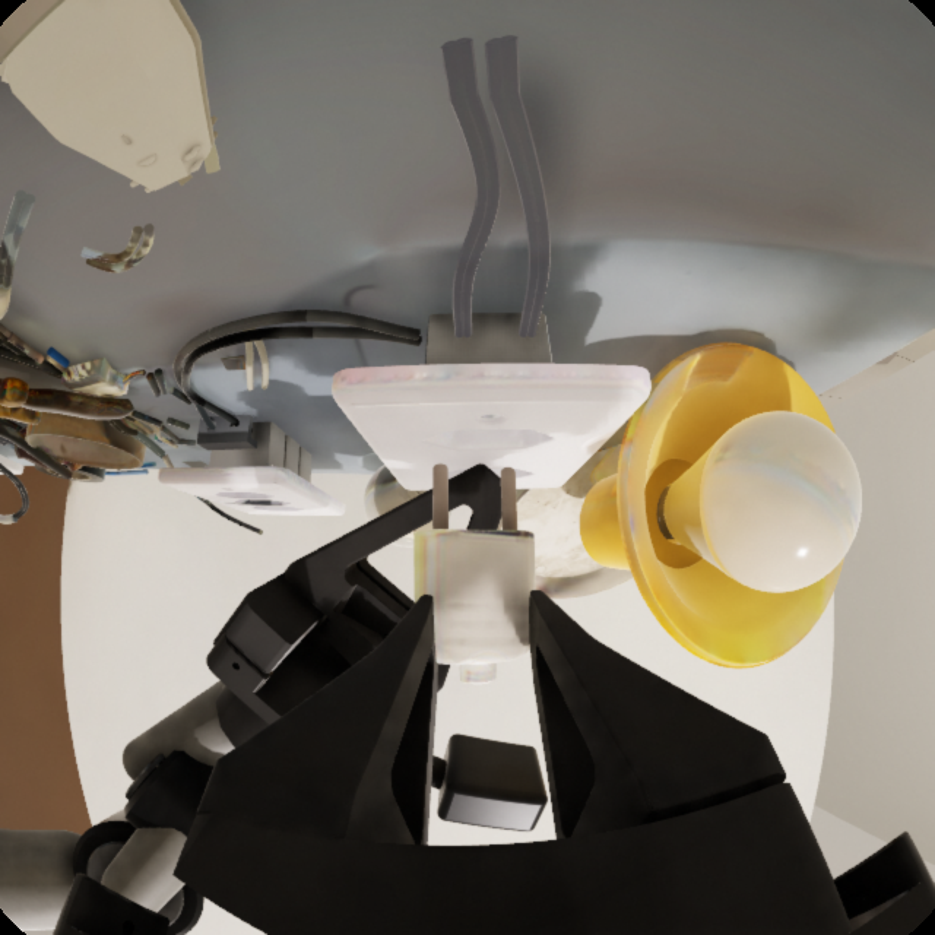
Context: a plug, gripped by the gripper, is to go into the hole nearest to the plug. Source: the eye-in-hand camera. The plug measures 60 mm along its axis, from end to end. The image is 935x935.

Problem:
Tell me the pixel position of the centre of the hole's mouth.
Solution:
[489, 440]
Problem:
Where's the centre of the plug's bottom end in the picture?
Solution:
[474, 465]
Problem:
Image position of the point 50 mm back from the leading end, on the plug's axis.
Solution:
[477, 645]
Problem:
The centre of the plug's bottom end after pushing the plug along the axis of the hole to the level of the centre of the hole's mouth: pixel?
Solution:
[474, 437]
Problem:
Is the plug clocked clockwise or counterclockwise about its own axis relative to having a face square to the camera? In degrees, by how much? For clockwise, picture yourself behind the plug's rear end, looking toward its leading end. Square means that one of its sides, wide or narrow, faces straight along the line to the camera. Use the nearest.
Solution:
clockwise, 16°
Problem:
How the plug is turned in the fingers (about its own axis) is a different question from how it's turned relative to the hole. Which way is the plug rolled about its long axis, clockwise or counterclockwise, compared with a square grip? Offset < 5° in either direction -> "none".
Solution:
clockwise
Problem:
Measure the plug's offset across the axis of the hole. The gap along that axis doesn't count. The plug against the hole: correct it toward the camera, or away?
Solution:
away
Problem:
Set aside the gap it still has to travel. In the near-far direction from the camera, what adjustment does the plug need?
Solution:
Move it farther from the camera.
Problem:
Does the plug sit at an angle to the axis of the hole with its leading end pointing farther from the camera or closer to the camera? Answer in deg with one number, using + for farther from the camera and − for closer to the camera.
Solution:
0
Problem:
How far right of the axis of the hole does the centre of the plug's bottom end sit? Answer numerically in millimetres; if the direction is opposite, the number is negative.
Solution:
-4.5
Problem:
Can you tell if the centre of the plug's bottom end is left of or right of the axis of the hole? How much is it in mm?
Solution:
left, 4.5 mm
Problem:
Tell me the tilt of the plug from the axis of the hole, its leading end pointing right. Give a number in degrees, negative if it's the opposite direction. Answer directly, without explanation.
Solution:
0
